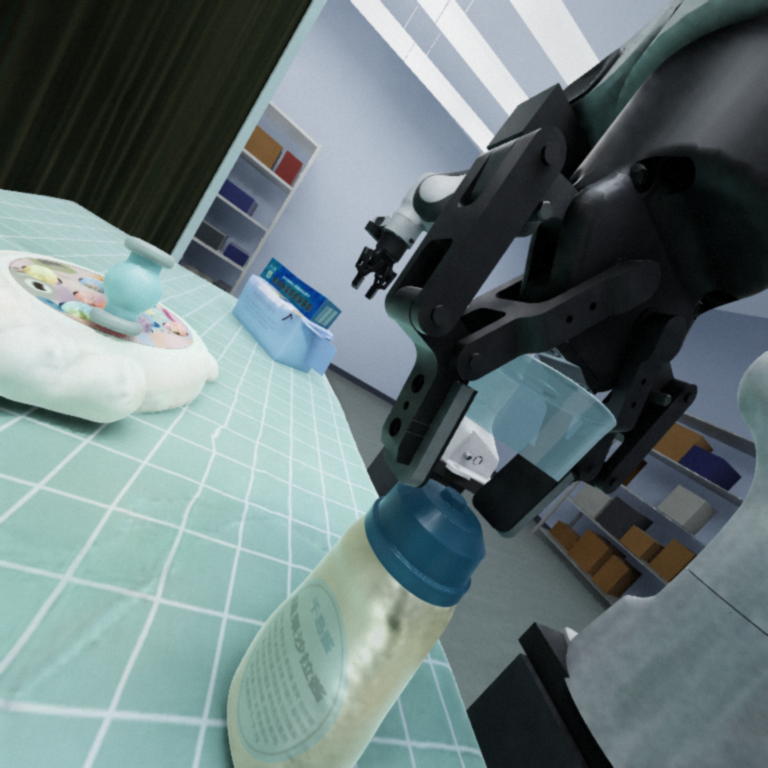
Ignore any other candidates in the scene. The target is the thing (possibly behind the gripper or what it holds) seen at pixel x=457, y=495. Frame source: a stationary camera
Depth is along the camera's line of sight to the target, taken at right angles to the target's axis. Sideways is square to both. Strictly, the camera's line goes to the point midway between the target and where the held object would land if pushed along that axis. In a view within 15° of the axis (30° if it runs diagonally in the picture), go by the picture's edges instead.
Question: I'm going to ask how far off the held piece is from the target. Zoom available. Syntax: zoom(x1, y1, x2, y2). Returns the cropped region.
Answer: zoom(400, 340, 570, 510)
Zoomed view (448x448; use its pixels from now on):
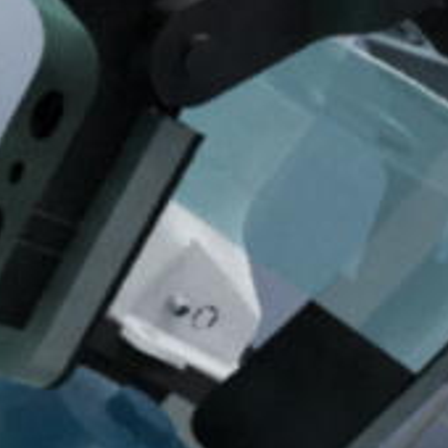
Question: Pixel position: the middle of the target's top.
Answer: [151, 409]
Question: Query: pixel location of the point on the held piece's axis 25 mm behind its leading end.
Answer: [364, 117]
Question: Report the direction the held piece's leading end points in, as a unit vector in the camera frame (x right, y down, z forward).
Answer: [-0.58, 0.81, 0.06]
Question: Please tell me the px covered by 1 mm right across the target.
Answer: 7.1
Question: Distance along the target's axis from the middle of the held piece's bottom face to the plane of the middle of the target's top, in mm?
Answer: 27.9 mm
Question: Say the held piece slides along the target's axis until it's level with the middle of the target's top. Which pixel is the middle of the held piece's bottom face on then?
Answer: [137, 409]
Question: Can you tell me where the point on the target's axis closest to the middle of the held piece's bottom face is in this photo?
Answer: [267, 265]
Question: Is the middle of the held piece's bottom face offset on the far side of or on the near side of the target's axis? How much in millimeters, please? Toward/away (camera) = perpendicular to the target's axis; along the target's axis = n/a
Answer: near side, 4.9 mm
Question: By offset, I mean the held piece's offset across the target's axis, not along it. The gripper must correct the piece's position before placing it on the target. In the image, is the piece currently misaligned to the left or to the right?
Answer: To the left
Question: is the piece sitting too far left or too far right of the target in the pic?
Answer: too far left
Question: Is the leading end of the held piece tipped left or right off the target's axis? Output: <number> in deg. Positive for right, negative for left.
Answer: 2
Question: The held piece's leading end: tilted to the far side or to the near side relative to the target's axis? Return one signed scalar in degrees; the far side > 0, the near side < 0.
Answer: -5
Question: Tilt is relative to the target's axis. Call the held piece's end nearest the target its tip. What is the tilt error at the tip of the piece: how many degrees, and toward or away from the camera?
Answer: 5° toward the camera
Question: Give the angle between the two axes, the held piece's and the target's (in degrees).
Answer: 6°
